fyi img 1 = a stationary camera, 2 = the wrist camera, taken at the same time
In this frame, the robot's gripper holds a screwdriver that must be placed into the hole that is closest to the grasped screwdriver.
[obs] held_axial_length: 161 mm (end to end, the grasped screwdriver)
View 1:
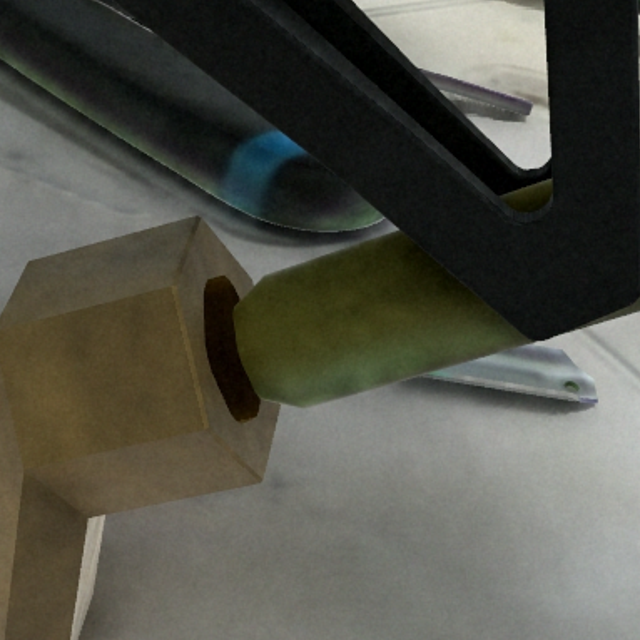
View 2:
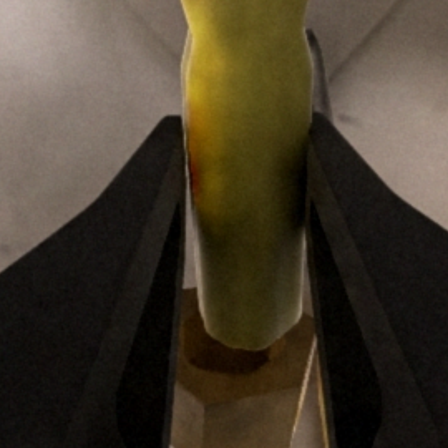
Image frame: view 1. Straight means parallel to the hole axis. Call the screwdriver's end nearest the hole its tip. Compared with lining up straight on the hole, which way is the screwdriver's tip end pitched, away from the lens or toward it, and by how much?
Toward the lens, 3°
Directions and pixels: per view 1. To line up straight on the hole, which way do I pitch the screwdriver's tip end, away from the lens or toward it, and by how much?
Away from the lens, 3°
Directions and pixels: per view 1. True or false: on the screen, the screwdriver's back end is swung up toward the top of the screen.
True
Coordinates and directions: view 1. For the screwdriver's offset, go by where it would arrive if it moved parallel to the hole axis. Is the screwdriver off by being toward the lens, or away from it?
Toward the lens, 3.5 mm.
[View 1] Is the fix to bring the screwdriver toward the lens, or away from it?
Away from the lens, 3.5 mm.
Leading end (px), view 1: (246, 353)
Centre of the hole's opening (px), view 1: (232, 348)
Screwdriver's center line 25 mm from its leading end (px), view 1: (424, 298)
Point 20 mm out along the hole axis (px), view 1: (371, 315)
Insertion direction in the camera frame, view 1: [-0.90, 0.22, 0.37]
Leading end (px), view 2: (250, 328)
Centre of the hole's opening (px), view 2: (231, 336)
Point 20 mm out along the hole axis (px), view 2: (236, 270)
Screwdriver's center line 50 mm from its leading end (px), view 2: (249, 136)
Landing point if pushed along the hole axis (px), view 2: (249, 336)
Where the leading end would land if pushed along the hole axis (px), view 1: (226, 357)
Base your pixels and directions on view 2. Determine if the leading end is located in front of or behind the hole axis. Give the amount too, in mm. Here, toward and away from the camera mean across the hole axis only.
Behind, 0.4 mm
